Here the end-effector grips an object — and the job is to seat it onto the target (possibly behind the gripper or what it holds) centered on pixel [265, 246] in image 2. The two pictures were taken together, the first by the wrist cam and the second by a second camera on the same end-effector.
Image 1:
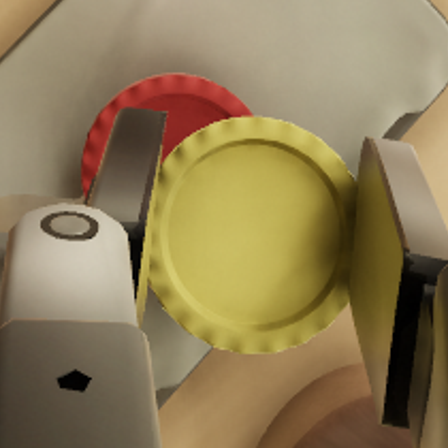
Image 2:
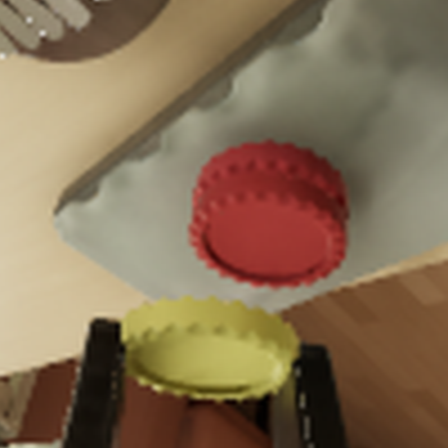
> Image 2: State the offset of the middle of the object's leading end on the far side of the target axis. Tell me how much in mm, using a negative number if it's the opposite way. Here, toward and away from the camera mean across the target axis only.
-3.9
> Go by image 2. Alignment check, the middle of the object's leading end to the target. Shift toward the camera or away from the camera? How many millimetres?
Away, 3.9 mm
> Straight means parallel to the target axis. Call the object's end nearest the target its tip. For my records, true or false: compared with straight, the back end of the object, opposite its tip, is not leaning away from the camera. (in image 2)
False
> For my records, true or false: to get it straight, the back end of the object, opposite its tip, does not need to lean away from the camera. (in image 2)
True
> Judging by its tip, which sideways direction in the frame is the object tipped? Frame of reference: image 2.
Left
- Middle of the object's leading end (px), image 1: [251, 228]
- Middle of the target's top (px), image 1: [176, 171]
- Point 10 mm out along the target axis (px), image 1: [181, 181]
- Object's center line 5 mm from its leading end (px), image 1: [253, 233]
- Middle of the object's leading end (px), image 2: [205, 336]
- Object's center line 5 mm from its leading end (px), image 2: [204, 362]
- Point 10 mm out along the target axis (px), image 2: [261, 286]
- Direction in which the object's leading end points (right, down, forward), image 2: [0.12, -0.79, 0.60]
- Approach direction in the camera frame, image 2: [0.22, -0.73, 0.65]
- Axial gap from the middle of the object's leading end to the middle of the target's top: 25.0 mm
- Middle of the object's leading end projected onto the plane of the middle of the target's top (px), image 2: [222, 228]
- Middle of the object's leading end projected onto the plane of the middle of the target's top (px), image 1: [229, 197]
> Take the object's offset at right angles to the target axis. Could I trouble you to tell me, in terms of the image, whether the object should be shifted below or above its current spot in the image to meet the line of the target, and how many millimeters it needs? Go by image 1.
Above, 4.5 mm
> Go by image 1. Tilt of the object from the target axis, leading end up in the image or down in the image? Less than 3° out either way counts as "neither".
Down
